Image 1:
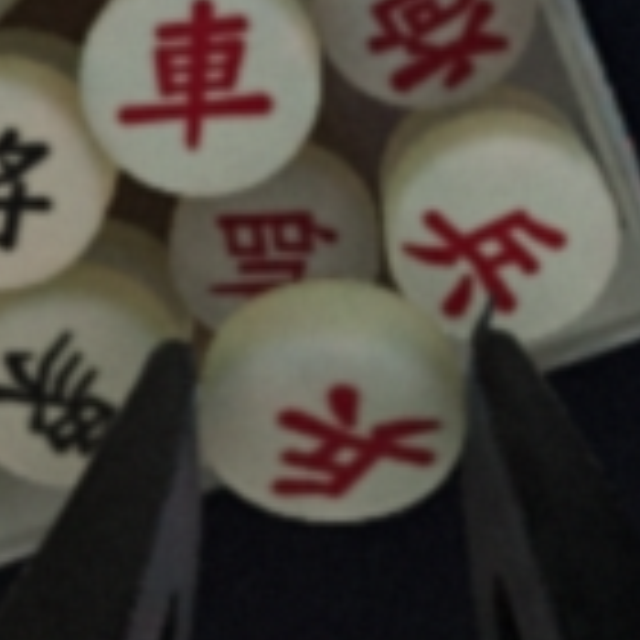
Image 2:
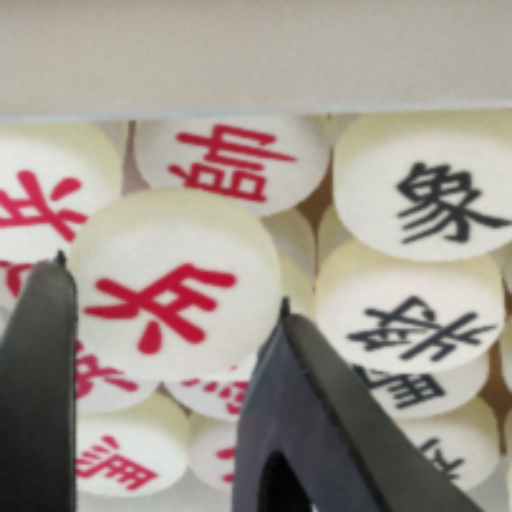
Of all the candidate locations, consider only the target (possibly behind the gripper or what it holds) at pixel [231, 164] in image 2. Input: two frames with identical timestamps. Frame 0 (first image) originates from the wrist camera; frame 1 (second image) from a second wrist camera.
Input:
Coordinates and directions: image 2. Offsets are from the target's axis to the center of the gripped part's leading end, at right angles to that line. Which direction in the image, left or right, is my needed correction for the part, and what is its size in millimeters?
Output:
Right, 6.8 mm
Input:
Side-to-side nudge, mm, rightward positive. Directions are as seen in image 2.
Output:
6.8 mm
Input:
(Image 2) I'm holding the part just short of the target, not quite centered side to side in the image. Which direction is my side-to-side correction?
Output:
Rightward.
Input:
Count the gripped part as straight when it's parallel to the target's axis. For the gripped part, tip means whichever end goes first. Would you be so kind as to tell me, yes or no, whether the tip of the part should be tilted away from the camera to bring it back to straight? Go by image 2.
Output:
No
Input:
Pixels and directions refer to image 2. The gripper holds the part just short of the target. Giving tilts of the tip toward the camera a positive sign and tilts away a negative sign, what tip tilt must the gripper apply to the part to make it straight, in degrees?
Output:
+11°
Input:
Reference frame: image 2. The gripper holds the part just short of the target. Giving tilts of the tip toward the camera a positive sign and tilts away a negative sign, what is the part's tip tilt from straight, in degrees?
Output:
-11°
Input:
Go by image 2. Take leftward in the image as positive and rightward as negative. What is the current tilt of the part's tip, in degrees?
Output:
4°
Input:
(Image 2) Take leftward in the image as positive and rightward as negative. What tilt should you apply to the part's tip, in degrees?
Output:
-4°
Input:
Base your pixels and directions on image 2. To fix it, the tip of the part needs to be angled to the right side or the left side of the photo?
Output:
It needs to be angled to the right side.
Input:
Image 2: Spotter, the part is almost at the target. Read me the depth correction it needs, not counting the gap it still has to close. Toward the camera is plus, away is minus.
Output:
-2.1 mm
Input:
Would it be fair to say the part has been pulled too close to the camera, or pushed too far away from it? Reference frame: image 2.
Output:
pulled
